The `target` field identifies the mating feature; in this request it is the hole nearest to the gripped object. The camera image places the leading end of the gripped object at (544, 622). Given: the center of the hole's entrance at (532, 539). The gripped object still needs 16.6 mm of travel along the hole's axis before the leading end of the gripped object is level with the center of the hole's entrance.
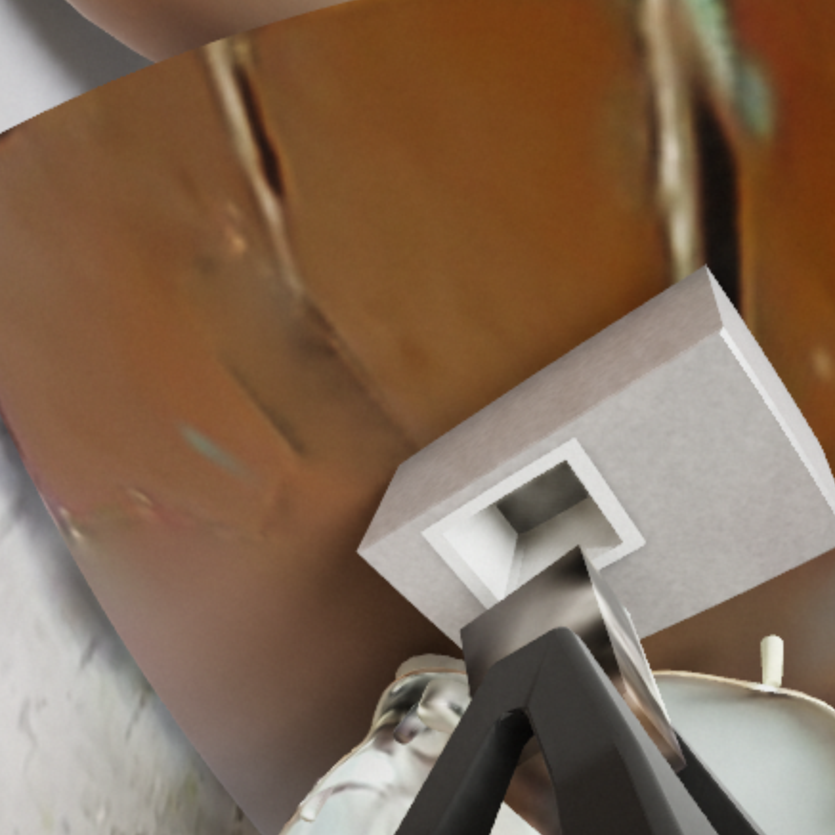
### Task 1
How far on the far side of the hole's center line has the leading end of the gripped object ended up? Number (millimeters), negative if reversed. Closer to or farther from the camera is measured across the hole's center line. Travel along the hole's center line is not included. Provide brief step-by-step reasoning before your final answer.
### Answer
Leading end at (544, 622), hole at (532, 539)
Gap along the axis ≈ 16.6 mm
Pushed straight in, it lands at (554, 561)
Its miss has a component of 18.6 px away from the camera
Scale that way ≈ 3.96 px/mm
Offset = 18.6 / 3.96 = 4.7 mm
Answer: 4.7
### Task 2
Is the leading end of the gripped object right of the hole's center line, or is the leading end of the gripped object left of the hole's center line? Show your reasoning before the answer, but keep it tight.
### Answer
Leading end at (544, 622), hole at (532, 539)
Gap along the axis ≈ 16.6 mm
Pushed straight in, it lands at (554, 561)
Its miss has a component of 25.7 px right
Scale that way ≈ 5.2 px/mm
Offset = 25.7 / 5.2 = 4.9 mm
Answer: right
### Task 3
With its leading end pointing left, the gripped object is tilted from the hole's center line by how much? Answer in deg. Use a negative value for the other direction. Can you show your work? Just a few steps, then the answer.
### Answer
Leading end at (544, 622)
10 mm back along its center line: (550, 656)
If it were straight, that would be at (538, 664)
The difference has a component of 10.7 px right
At about 6.01 px/mm, that's 10.7 / 6.01 = 1.8 mm
Its back end leans asin(1.8 / 10) = 10° that way, so its leading end points left
Answer: 10
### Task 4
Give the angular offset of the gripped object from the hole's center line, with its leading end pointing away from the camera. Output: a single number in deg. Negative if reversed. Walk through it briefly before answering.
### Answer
Leading end at (544, 622)
10 mm back along its center line: (550, 656)
If it were straight, that would be at (538, 664)
The difference has a component of 8.0 px towards the camera
At about 3.93 px/mm, that's 8.0 / 3.93 = 2.0 mm
Its back end leans asin(2.0 / 10) = 12° that way, so its leading end points away from the camera
Answer: 12
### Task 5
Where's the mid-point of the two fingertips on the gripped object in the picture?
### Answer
(575, 683)
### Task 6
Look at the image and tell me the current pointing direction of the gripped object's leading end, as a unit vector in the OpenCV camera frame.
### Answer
[-0.11, -0.39, 0.91]
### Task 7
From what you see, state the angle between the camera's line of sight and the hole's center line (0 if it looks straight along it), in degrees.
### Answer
40°
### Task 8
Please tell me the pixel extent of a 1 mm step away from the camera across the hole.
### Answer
4.0
